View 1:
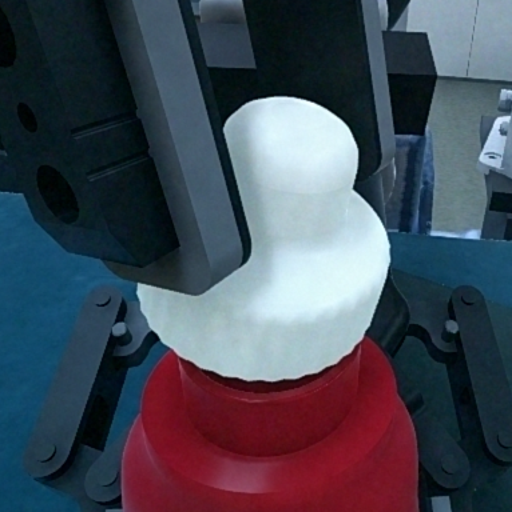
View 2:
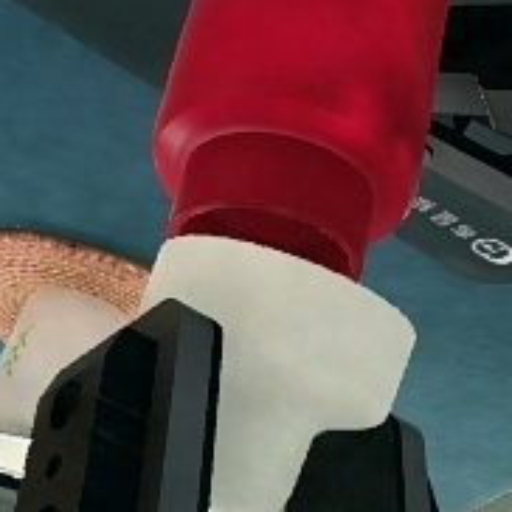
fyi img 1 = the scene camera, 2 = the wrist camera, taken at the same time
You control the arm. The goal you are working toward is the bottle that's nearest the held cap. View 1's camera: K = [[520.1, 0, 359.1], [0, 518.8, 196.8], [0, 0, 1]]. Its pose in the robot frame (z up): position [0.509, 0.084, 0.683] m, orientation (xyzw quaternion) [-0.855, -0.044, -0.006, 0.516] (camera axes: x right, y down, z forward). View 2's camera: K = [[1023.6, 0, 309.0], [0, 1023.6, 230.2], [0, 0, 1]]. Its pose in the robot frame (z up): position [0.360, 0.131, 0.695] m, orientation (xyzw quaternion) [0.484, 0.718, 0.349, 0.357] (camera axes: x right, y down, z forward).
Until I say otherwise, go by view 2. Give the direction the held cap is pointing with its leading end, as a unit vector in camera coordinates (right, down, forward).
[0.33, -0.89, 0.32]
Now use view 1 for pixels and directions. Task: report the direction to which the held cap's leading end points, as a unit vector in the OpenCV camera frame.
[-0.26, 0.79, 0.55]
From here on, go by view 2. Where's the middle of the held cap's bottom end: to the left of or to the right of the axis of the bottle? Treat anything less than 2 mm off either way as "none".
right
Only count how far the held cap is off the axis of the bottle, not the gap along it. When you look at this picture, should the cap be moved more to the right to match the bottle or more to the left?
left
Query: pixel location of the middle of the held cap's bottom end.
(288, 294)
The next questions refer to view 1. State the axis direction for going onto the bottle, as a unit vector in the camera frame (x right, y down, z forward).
[-0.05, 0.88, 0.47]
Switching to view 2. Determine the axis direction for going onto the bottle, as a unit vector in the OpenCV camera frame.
[0.18, -0.85, 0.50]
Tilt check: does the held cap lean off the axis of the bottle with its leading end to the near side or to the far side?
near side
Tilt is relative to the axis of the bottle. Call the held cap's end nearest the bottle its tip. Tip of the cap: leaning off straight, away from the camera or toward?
Toward
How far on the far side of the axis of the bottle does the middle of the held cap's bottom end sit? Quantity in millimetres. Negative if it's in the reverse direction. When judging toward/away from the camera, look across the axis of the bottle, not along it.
-1.8
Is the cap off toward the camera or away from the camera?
toward the camera
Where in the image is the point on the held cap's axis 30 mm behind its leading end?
(213, 496)
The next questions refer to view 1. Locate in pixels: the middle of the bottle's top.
(272, 328)
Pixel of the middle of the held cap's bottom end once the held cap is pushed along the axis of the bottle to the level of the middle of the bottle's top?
(263, 310)
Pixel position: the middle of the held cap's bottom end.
(261, 282)
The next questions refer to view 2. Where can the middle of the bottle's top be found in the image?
(264, 256)
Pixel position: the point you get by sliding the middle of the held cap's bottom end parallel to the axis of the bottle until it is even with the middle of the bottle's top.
(295, 257)
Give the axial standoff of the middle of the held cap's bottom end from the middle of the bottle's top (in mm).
6.2 mm
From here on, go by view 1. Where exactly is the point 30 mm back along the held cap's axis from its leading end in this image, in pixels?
(295, 127)
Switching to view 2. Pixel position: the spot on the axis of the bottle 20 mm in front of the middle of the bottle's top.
(235, 380)
